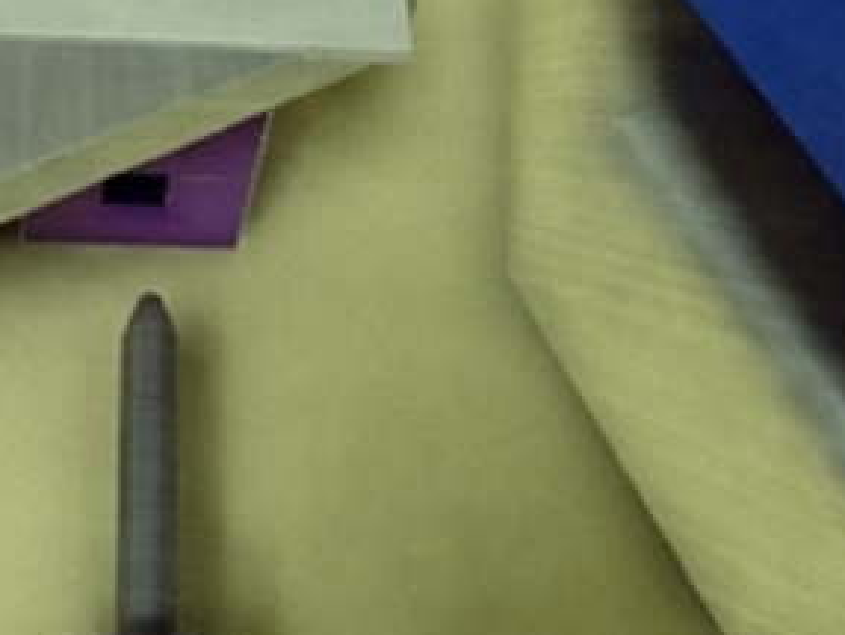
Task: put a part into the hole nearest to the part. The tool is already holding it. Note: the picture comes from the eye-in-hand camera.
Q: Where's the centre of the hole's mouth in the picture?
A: (135, 193)
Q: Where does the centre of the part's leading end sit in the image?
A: (150, 295)
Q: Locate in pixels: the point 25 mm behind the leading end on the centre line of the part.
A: (148, 594)
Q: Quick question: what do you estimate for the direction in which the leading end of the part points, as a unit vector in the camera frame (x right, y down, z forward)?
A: [0.01, -0.87, 0.49]
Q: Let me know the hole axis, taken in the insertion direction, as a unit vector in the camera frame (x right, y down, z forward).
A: [0.02, -0.85, 0.52]
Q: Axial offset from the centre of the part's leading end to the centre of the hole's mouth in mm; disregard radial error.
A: 13.9 mm
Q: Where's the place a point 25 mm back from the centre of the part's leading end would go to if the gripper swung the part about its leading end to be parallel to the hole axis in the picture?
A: (146, 592)
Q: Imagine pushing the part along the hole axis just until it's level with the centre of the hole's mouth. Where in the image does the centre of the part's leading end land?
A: (152, 159)
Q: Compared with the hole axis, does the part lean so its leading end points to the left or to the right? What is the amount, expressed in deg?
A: 0°
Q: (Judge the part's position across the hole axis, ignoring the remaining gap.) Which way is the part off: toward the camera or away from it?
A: Toward the camera, 6.0 mm.
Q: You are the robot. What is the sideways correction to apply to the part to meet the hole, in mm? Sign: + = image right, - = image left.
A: -1.5 mm
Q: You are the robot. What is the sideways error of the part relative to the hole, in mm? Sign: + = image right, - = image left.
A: +1.5 mm
